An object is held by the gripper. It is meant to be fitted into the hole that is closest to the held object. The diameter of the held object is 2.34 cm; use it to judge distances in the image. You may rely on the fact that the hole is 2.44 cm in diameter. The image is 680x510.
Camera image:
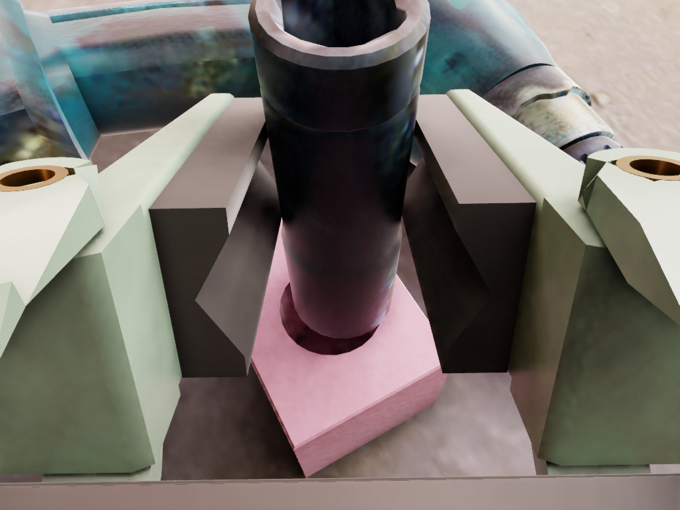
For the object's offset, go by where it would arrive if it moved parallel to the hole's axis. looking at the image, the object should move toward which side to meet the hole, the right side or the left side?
the left side
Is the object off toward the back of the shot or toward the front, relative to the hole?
Toward the back
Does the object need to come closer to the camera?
Yes.
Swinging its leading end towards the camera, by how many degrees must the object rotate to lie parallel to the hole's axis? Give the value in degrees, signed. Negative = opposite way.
-1
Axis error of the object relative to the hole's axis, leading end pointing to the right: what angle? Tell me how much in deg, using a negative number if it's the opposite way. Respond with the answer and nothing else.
-1
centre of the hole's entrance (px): (331, 306)
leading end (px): (342, 295)
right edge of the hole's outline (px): (382, 303)
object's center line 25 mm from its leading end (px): (341, 236)
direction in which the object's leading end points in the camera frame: [0.01, 0.54, 0.84]
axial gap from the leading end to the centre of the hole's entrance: 1.2 mm
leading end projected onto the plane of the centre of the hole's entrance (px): (342, 297)
